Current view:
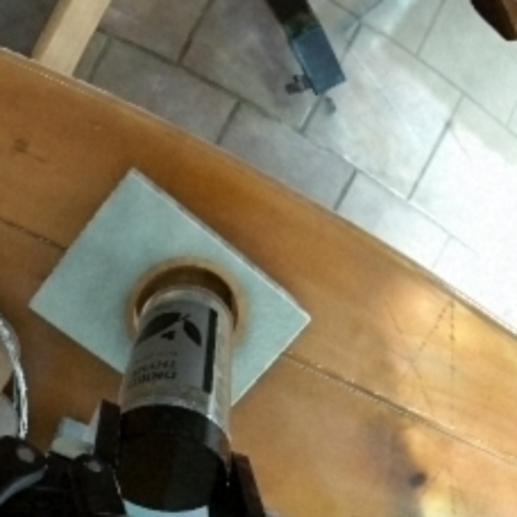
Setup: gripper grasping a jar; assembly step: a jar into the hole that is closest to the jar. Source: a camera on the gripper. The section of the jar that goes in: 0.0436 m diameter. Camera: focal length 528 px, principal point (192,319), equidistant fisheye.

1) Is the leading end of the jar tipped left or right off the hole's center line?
right

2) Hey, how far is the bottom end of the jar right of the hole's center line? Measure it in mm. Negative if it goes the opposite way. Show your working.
Leading end at (186,322), hole at (186,316)
Gap along the axis ≈ 7.1 mm
Pushed straight in, it lands at (185,317)
Its miss has a component of 0.8 px left
Scale that way ≈ 2.11 px/mm
Offset = 0.8 / 2.11 = 0.4 mm
Answer: -0.4

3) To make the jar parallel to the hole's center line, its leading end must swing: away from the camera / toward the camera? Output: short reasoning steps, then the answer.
Leading end at (186,322)
50 mm back along its center line: (175,396)
If it were straight, that would be at (195,367)
The difference has a component of 27.6 px away from the camera
At about 2.35 px/mm, that's 27.6 / 2.35 = 11.7 mm
Its tail end leans asin(11.7 / 50) = 14° that way, so its leading end points toward the camera
Answer: away

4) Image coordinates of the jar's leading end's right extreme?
(232,318)

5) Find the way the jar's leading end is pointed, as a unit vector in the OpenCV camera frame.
[0.08, -0.57, 0.82]

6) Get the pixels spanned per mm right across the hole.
2.1

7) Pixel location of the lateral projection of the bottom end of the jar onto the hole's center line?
(187,321)
